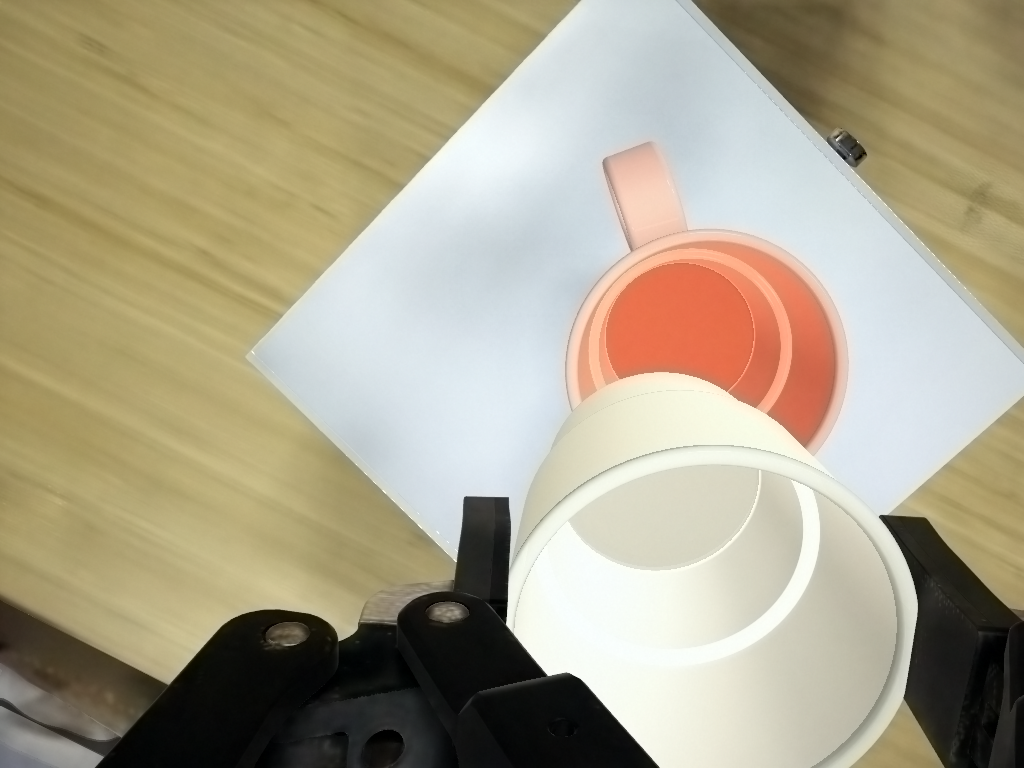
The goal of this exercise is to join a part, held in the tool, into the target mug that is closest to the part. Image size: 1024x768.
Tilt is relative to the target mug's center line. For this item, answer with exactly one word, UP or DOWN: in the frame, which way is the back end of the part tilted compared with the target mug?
DOWN
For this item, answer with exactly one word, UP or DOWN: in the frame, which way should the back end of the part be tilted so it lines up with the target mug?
UP
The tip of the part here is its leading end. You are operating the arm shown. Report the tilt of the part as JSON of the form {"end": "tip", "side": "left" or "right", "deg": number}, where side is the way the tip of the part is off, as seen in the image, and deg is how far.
{"end": "tip", "side": "left", "deg": 2.4}
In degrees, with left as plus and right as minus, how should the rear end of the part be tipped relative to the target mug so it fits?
+2.4°
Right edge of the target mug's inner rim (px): [837, 372]
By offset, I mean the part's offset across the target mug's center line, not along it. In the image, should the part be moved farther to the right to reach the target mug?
Yes
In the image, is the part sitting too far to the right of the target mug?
No
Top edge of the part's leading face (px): [661, 370]
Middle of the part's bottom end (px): [656, 476]
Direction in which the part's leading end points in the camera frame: [0.03, -0.29, 0.96]
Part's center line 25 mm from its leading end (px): [671, 527]
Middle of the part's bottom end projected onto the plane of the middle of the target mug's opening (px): [652, 459]
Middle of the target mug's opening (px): [705, 371]
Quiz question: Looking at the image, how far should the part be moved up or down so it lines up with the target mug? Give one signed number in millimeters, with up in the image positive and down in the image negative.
+20 mm
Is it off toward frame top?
No
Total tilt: 7.7°
